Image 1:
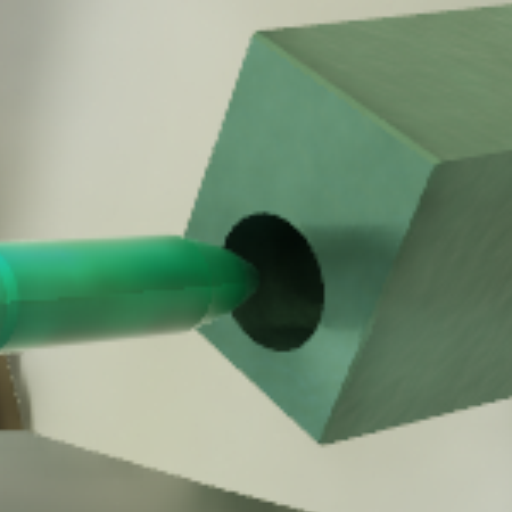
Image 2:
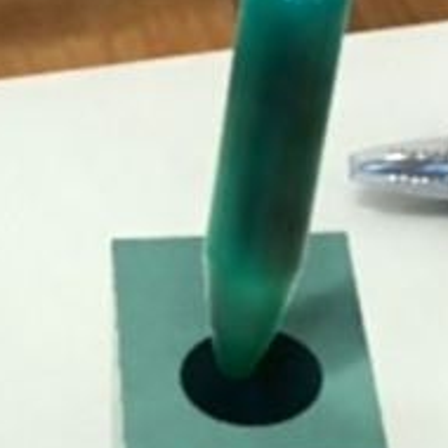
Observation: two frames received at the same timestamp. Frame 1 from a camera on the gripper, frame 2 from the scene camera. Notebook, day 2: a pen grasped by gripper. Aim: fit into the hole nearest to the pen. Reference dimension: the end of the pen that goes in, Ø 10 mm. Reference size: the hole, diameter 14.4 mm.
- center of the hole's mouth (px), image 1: (270, 281)
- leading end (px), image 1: (248, 278)
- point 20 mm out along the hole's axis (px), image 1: (119, 311)
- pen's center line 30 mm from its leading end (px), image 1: (62, 292)
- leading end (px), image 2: (234, 372)
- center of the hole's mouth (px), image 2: (251, 376)
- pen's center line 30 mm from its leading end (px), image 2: (278, 99)
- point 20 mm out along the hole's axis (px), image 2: (259, 222)
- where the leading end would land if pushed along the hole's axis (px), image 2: (234, 380)
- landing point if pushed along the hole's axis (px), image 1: (257, 276)

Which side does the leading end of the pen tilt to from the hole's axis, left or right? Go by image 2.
left

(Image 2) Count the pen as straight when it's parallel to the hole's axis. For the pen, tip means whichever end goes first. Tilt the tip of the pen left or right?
Right

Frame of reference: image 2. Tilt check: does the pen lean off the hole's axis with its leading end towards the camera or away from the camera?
towards
